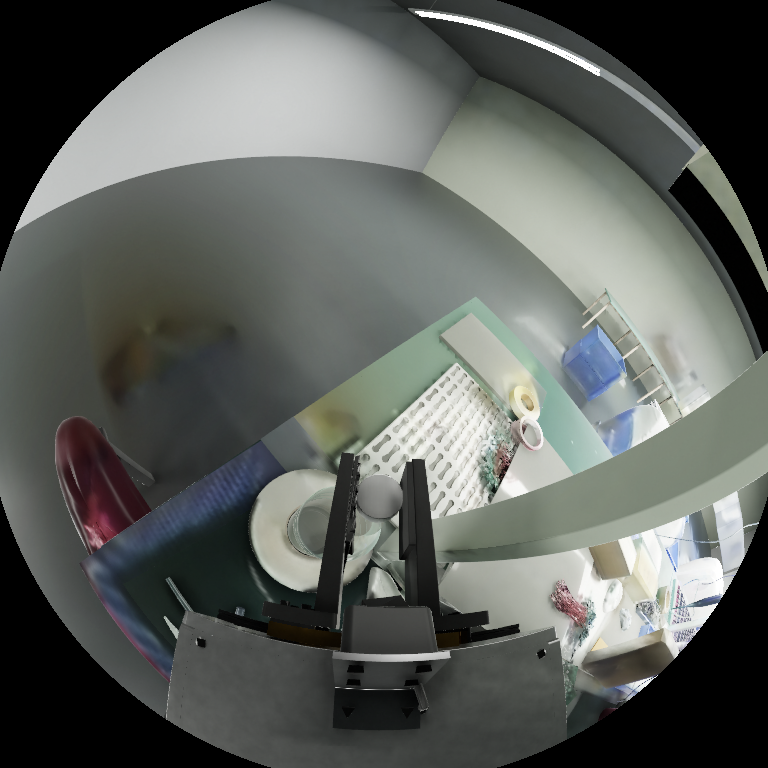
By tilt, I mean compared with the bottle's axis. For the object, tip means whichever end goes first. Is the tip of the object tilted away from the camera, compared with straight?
Yes

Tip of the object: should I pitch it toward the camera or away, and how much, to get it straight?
Toward, 14°

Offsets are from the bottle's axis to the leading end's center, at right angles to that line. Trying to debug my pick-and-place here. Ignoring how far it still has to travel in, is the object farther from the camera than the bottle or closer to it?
Farther

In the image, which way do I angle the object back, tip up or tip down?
Tip up

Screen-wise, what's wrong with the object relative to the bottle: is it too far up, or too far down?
It's too far up on the screen.

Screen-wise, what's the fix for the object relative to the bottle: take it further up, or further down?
Take it further down on the screen.

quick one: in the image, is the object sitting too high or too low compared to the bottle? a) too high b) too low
a
